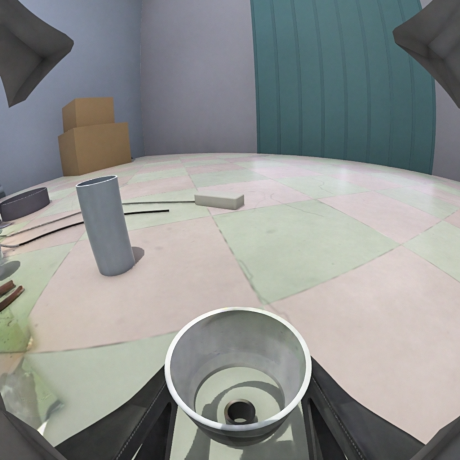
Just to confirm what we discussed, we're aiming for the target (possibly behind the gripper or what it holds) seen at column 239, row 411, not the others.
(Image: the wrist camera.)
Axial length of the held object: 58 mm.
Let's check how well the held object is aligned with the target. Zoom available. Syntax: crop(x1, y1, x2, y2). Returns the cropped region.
crop(160, 320, 300, 460)
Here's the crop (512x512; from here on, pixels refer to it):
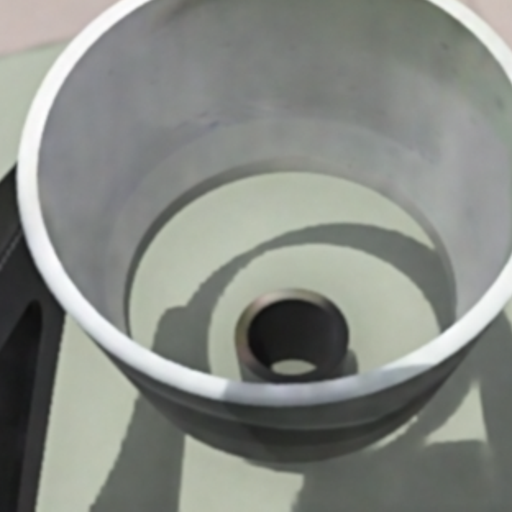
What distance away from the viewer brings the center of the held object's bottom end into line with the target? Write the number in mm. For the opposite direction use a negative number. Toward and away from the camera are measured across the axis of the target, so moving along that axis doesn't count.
-3.9
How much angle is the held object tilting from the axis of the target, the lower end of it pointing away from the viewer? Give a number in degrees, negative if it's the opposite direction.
5
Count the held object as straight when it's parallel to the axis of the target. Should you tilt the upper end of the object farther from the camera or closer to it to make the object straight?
farther
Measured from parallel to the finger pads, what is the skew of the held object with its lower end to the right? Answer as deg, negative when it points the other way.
0
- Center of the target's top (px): (291, 334)
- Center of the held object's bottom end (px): (290, 305)
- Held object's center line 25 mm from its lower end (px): (288, 255)
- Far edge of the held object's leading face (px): (287, 162)
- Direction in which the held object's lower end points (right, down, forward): [0.04, 0.87, 0.49]
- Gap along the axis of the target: 3.9 mm
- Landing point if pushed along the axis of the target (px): (290, 313)
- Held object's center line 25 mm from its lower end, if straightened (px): (289, 239)
